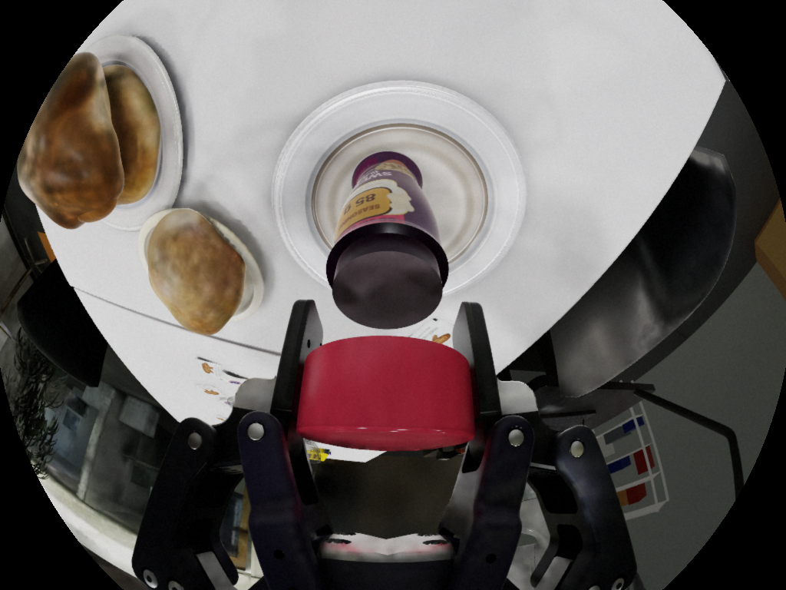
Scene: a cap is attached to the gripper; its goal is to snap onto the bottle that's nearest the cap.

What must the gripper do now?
Tilt the cap's rear end 7 degrees toward the camera, pivoting on its leading end. Then push it straight on.

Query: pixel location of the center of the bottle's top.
[387, 295]

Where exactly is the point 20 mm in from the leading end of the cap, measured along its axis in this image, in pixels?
[385, 438]

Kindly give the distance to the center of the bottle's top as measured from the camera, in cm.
10.4 cm

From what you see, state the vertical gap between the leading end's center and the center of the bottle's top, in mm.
32.7 mm

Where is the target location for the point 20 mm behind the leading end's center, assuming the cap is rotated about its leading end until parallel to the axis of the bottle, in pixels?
[387, 436]

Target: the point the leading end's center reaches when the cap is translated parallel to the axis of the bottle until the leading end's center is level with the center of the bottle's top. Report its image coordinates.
[386, 295]
